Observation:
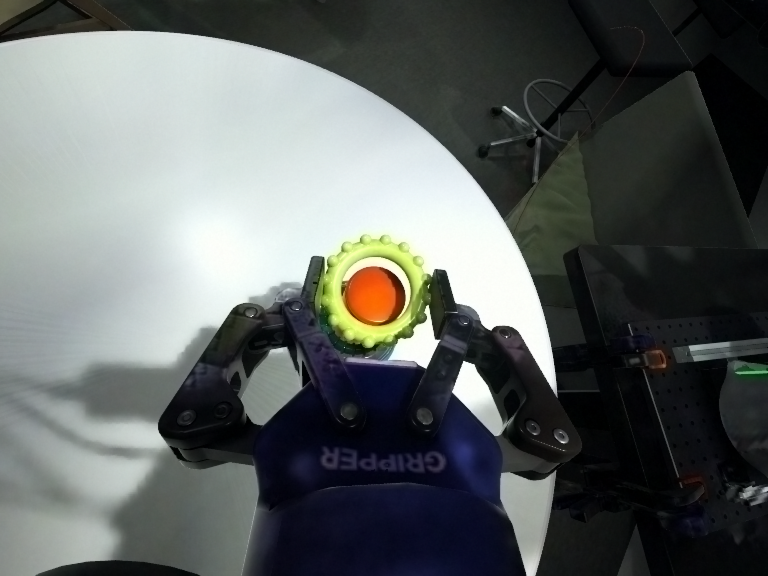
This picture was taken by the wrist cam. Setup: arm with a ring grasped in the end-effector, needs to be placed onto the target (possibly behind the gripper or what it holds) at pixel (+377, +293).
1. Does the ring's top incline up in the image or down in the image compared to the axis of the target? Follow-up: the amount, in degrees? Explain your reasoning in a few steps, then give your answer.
Leading end at [375, 292]
10 mm back along its center line: [376, 290]
If it were straight, that would be at [378, 287]
The difference has a component of 2.6 px down in the image
At about 1.62 px/mm, that's 2.6 / 1.62 = 1.6 mm
Its top leans asin(1.6 / 10) = 9° that way, so its leading end points up in the image
Final answer: 9° down

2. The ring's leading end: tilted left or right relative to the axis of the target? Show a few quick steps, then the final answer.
Leading end at [375, 292]
10 mm back along its center line: [376, 290]
If it were straight, that would be at [378, 287]
The difference has a component of 1.8 px left
At about 1.66 px/mm, that's 1.8 / 1.66 = 1.1 mm
Its top leans asin(1.1 / 10) = 6° that way, so its leading end points right
Final answer: Right

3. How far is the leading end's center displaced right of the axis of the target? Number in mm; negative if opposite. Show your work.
Leading end at [375, 292], target at [377, 293]
Gap along the axis ≈ 7.7 mm
Pushed straight on, it lands at [372, 296]
Its miss has a component of 4.7 px left
Scale that way ≈ 1.53 px/mm
Offset = 4.7 / 1.53 = 3.1 mm
Final answer: -3.1

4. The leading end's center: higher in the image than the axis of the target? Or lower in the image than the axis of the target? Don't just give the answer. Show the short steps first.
Leading end at [375, 292], target at [377, 293]
Gap along the axis ≈ 7.7 mm
Pushed straight on, it lands at [372, 296]
Its miss has a component of 2.6 px down in the image
Scale that way ≈ 1.49 px/mm
Offset = 2.6 / 1.49 = 1.7 mm
Final answer: Lower
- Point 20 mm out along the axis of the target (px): [384, 284]
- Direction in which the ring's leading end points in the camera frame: [-0.13, 0.15, 0.98]
